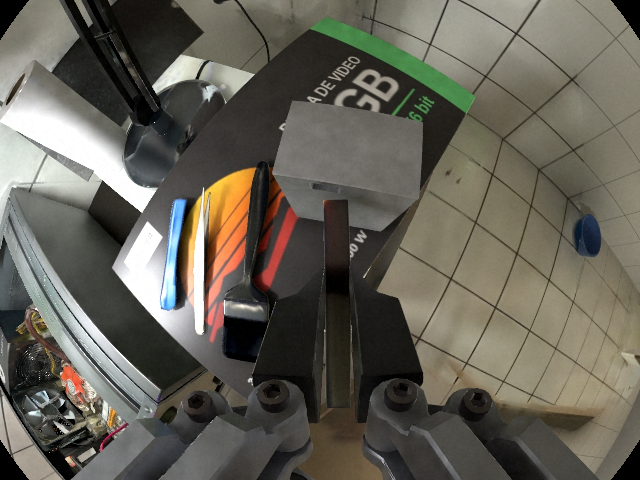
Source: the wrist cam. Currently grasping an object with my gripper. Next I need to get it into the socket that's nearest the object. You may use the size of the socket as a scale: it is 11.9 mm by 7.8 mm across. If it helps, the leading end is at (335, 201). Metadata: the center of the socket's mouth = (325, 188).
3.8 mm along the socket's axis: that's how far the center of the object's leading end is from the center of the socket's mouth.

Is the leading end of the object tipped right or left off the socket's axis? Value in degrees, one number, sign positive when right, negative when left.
-11
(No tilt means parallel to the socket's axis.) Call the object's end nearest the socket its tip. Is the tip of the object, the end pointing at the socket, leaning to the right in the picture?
No
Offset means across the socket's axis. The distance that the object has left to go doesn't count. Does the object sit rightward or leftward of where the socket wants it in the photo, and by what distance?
Rightward, 5 mm
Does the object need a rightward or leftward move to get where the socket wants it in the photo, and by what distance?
Leftward, 5 mm
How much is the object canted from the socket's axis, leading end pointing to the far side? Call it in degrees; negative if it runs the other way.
0
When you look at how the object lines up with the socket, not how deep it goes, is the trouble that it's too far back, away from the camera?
Yes
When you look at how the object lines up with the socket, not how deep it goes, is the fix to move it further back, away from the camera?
No
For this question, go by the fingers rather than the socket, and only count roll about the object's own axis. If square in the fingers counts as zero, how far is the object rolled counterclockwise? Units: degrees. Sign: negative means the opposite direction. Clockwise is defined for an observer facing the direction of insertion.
-1
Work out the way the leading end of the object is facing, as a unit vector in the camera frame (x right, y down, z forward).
[-0.01, -0.99, 0.13]
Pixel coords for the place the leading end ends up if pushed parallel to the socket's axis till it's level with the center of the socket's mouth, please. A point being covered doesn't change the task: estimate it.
(337, 192)
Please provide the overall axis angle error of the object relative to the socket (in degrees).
11°
